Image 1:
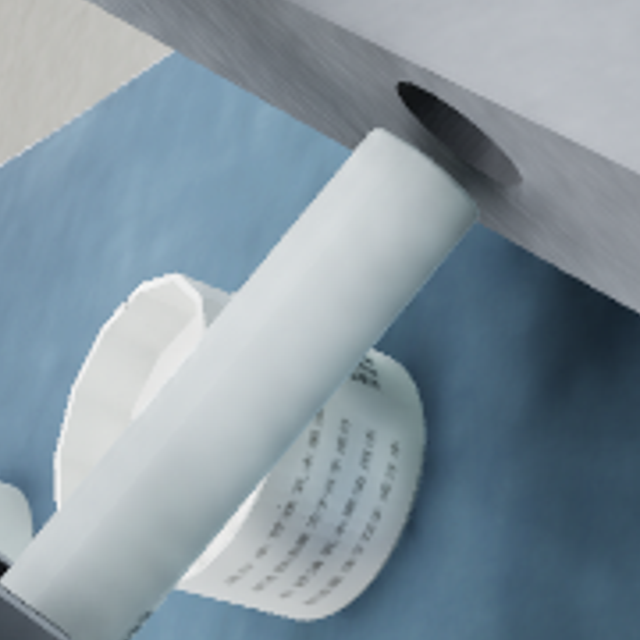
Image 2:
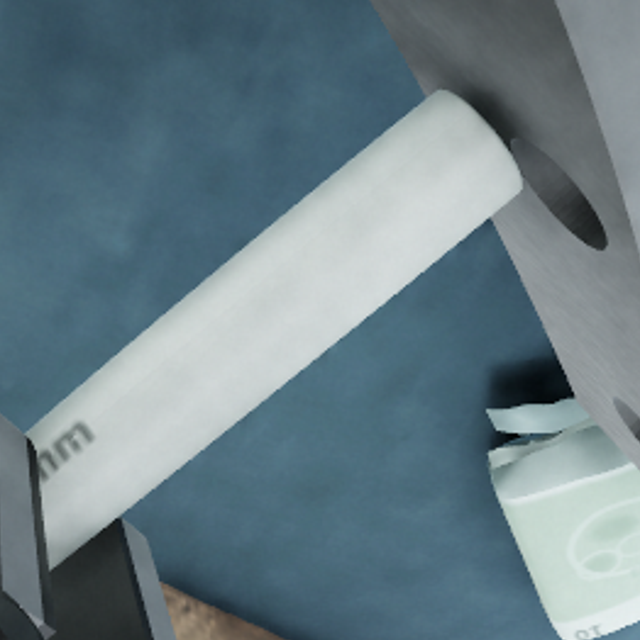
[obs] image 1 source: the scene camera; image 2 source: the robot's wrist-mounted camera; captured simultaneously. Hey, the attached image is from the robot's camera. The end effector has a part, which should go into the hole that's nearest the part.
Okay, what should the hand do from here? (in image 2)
Move the part 11 mm down in the image and 1 mm farther from the camera. Then push it straight in.
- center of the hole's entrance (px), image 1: [458, 134]
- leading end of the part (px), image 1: [428, 170]
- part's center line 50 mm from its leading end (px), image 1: [136, 523]
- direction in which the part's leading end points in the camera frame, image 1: [0.64, -0.77, 0.04]
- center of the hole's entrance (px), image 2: [558, 194]
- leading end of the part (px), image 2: [481, 138]
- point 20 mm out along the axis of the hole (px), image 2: [432, 301]
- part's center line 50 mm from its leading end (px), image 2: [154, 405]
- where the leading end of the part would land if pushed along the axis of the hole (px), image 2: [499, 123]
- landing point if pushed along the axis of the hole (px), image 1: [444, 150]
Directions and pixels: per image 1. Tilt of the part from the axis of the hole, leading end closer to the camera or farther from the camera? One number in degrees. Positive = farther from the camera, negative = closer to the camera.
-1
